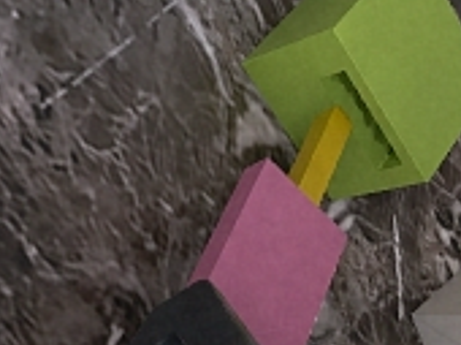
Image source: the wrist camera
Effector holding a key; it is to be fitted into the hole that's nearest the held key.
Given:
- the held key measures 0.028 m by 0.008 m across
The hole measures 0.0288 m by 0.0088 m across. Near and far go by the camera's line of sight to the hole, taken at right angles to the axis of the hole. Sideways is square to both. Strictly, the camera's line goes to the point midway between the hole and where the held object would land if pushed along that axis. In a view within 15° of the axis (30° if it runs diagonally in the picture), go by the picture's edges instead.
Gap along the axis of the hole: 0.14 cm
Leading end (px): (337, 113)
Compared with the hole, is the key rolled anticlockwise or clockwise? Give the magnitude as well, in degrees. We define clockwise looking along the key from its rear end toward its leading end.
Anticlockwise, 6 degrees
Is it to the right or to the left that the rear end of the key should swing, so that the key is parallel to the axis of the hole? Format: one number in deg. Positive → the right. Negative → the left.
-11
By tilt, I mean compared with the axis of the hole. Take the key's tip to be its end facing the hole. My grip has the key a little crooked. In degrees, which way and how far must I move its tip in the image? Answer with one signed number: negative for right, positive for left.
-11°
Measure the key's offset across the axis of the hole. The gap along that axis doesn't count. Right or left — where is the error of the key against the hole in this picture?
Left
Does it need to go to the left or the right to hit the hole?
right
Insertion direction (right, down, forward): [0.50, -0.67, 0.55]
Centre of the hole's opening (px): (361, 122)
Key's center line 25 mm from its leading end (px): (306, 184)
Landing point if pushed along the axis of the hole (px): (340, 110)
